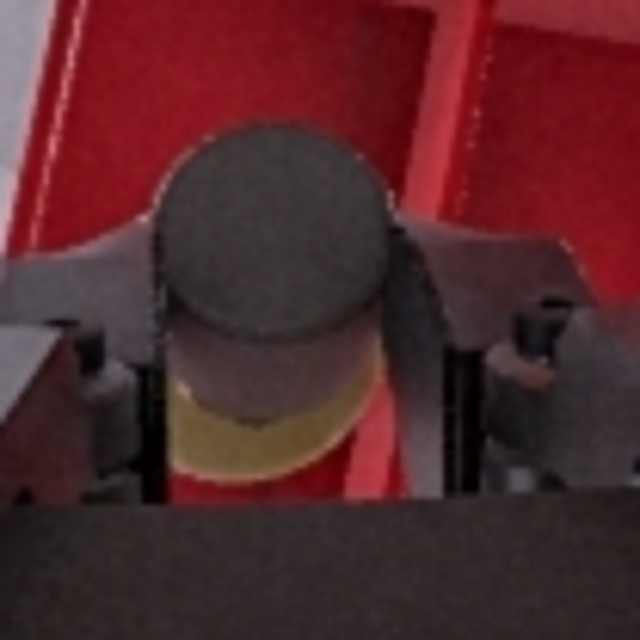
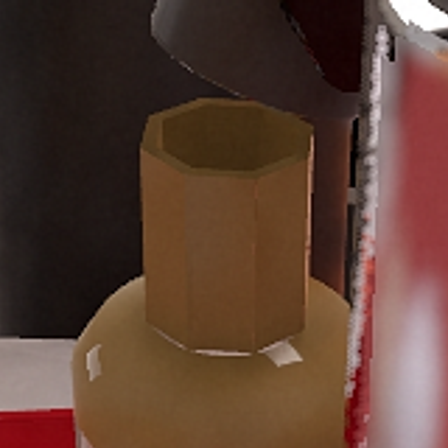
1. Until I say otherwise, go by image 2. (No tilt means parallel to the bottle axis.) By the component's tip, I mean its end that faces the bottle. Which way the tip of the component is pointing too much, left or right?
It points too much to the left.

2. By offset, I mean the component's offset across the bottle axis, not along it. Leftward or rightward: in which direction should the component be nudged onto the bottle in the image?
Leftward

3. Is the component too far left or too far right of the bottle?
right

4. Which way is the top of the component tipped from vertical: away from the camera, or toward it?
away

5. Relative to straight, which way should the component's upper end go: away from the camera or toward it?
Its upper end should go toward the camera.

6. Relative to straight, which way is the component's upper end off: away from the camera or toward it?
Its upper end is off away from the camera.
